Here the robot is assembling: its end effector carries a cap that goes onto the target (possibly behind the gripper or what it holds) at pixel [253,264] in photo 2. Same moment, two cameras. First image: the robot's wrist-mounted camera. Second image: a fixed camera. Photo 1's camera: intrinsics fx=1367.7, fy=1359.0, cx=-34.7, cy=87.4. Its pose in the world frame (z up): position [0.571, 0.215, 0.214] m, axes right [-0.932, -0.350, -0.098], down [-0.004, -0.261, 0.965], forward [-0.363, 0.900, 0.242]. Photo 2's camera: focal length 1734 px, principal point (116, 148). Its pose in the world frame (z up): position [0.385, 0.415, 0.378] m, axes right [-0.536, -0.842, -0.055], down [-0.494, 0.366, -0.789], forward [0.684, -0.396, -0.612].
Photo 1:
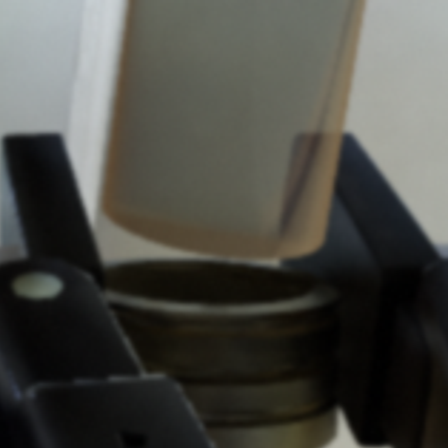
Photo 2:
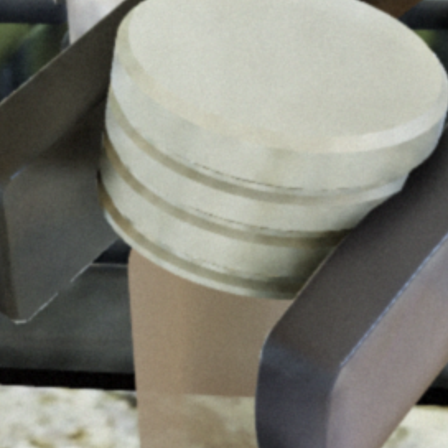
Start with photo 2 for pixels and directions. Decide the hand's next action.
Swing the cap's rear end 10° left and 6° towards the camera, pivoting on its leading end. Shift the cap 1 mm towards the camera. Then slide it straight on.
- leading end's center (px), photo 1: (201, 280)
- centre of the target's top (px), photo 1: (211, 218)
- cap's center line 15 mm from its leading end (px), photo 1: (198, 409)
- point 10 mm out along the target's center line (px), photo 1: (199, 300)
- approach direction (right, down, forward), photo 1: [0.10, -0.97, -0.24]
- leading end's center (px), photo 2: (254, 202)
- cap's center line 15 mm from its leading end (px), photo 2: (281, 68)
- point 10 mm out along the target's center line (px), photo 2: (252, 185)
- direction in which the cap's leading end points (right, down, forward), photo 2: [-0.12, 0.84, 0.53]
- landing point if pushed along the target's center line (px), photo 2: (255, 259)
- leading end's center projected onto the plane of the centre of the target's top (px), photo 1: (210, 220)
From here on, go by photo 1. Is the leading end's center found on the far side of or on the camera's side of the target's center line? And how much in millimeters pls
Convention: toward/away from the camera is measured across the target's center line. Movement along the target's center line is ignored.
camera's side, 1 mm
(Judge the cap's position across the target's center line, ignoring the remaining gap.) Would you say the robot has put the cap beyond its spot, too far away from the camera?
No
